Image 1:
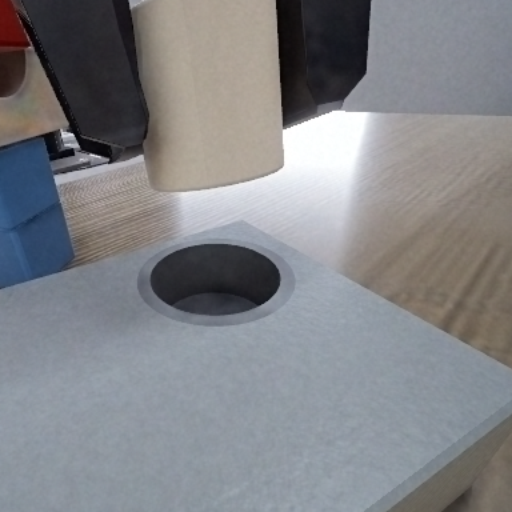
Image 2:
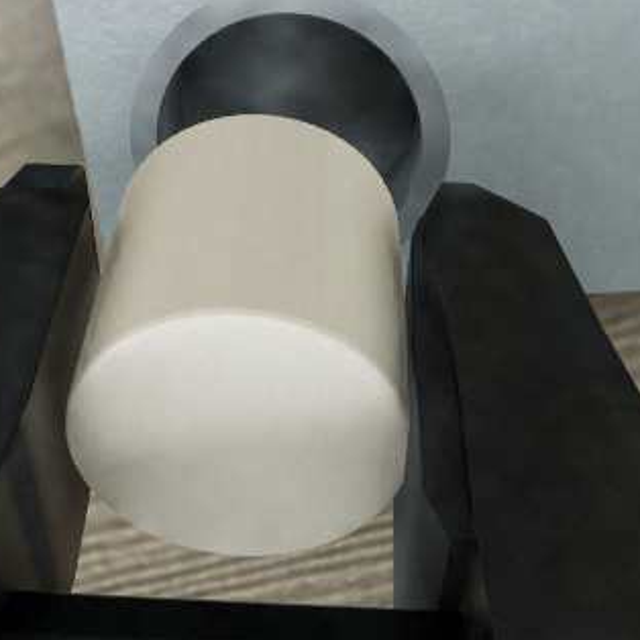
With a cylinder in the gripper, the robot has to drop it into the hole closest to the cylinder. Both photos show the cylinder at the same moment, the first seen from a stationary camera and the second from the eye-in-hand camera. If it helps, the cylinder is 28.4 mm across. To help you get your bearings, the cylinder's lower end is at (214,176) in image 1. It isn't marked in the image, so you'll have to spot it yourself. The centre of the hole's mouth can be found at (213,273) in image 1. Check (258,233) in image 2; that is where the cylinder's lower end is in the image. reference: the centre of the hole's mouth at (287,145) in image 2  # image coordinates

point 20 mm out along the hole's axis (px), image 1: (212,198)
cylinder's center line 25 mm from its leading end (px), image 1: (197,42)
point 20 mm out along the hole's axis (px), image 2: (270,213)
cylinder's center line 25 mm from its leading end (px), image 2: (241,405)
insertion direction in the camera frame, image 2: [0.13, -0.47, 0.87]
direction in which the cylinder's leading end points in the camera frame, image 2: [0.08, -0.62, 0.78]
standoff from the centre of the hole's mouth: 25 mm
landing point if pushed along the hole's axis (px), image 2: (280,145)
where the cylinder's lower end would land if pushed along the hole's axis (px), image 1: (216,272)
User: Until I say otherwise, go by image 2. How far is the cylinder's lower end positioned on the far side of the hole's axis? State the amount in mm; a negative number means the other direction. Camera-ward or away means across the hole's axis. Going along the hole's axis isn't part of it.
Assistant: 0
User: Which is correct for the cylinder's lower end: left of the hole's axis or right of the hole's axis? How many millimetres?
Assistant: left, 1 mm
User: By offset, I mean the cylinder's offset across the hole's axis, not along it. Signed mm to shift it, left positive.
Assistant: -1 mm
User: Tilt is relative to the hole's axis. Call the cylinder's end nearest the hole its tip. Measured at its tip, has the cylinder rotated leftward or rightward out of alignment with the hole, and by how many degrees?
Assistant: Leftward, 5.0°
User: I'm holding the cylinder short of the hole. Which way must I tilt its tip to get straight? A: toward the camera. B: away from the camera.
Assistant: B
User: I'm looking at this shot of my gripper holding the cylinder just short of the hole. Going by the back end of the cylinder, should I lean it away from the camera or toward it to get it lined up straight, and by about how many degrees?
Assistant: Toward the camera, 9.0°
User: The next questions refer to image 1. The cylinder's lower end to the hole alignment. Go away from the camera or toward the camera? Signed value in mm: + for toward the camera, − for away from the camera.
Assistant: 0
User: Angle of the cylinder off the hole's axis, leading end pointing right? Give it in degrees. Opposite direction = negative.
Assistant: +6.7
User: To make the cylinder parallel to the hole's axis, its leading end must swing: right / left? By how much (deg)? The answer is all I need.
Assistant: left, 6.7°
